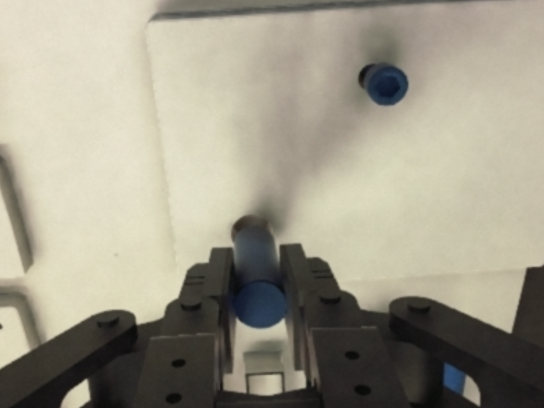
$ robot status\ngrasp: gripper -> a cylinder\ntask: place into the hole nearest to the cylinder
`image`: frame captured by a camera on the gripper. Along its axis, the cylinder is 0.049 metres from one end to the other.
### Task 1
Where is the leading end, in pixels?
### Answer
(254, 244)

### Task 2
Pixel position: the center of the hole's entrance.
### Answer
(252, 234)

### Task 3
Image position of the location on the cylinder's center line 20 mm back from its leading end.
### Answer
(256, 264)

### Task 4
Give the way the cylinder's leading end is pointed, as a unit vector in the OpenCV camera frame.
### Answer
[0.00, -0.24, 0.97]

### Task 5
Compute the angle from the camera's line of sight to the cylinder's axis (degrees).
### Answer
21°

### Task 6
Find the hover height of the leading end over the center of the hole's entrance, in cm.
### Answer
0.47 cm

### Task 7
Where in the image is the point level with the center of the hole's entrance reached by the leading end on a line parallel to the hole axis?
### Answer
(253, 238)

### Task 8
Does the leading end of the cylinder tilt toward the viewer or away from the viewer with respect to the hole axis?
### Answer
Away

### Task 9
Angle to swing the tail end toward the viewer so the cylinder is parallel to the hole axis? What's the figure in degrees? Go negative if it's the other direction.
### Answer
-11

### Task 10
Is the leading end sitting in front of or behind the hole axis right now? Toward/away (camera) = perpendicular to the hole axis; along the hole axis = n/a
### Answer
Behind

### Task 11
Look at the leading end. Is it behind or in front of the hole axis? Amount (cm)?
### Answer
Behind, 0.19 cm
